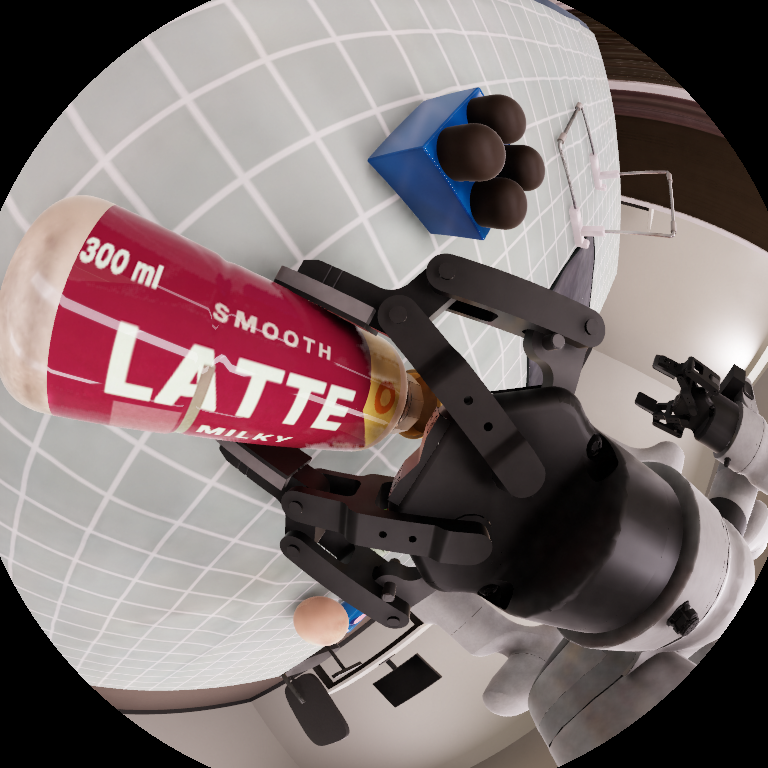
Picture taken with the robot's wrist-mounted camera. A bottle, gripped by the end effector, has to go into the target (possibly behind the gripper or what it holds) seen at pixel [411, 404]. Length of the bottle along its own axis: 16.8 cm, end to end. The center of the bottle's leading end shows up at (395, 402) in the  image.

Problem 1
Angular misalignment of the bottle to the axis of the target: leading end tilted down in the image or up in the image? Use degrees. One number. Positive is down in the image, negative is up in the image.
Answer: 8
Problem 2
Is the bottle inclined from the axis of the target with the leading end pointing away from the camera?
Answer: Yes
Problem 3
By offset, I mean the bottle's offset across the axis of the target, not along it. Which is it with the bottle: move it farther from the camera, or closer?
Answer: Move it closer to the camera, 3.0 mm.
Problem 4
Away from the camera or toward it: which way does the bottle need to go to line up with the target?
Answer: toward
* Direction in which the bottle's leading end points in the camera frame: [0.56, 0.20, 0.80]
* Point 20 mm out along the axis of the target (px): (387, 403)
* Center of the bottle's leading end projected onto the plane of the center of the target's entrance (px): (407, 402)
